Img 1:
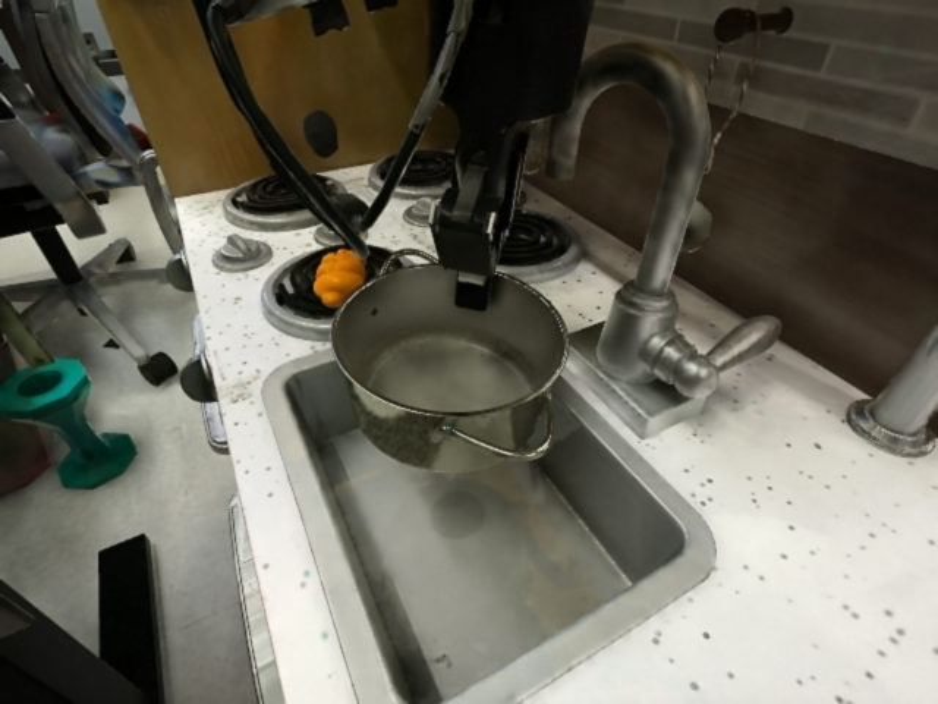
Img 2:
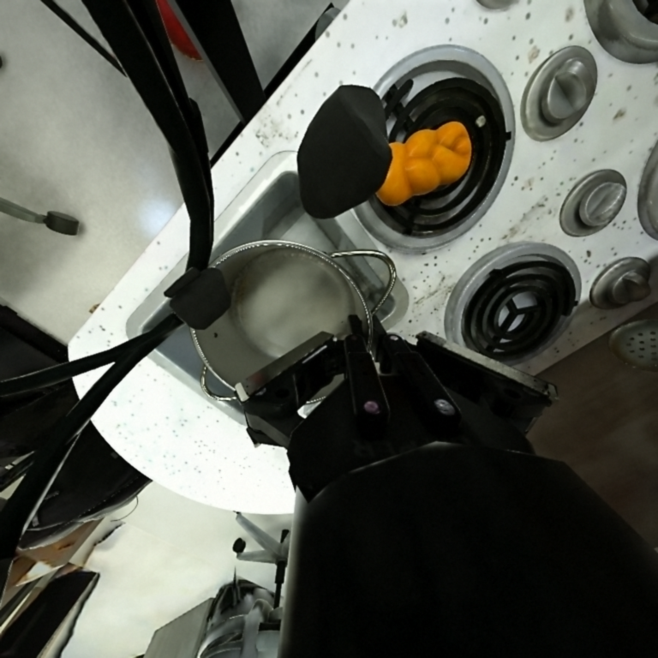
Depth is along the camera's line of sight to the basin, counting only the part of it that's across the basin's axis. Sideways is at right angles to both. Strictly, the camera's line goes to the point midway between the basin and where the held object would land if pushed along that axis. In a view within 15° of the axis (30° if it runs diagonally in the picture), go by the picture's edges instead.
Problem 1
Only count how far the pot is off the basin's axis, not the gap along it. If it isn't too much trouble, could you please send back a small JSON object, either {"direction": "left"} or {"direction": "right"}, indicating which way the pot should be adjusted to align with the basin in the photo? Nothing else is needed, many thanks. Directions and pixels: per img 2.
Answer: {"direction": "left"}

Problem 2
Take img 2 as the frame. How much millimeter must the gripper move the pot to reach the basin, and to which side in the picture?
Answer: 17 mm to the left

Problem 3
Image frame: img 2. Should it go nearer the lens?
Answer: No

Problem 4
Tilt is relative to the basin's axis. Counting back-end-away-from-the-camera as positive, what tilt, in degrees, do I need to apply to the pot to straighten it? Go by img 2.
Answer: -4 degrees
